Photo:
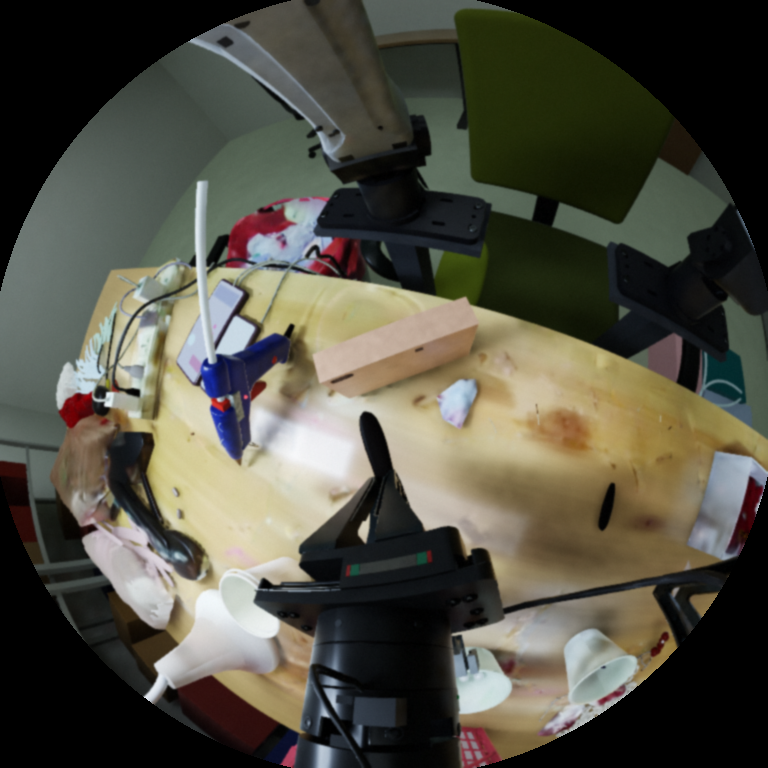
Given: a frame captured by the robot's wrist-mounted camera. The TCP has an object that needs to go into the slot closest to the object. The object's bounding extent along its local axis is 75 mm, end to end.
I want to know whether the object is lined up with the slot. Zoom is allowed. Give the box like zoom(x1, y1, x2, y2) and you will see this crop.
zoom(260, 330, 420, 490)
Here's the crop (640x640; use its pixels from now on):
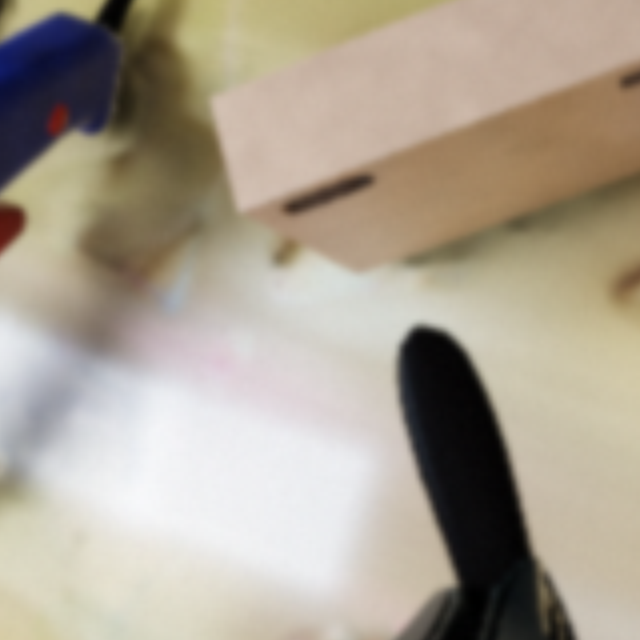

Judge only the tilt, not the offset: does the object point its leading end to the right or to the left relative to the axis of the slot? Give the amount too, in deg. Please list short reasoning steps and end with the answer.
Leading end at [420, 326]
30 mm back along its center line: [470, 492]
If it were straight, that would be at [473, 492]
The difference has a component of 2.4 px to the left
At about 5.91 px/mm, that's 2.4 / 5.91 = 0.4 mm
Its tail end leans asin(0.4 / 30) = 1° that way, so its leading end points to the right
Answer: right, 1°

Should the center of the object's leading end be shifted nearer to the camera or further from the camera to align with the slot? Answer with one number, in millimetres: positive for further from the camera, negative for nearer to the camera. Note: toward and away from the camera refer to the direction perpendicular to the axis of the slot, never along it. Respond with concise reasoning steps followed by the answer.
Leading end at [420, 326], slot at [327, 194]
Gap along the axis ≈ 27.8 mm
Pushed straight in, it lands at [375, 180]
Its miss has a component of 0.0 px further from the camera
Scale that way ≈ 1.81 px/mm
Offset = 0.0 / 1.81 = 0.0 mm
Answer: 0.0

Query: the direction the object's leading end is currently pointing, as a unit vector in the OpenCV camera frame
[-0.29, -0.93, 0.22]

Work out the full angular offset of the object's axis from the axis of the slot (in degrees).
3°
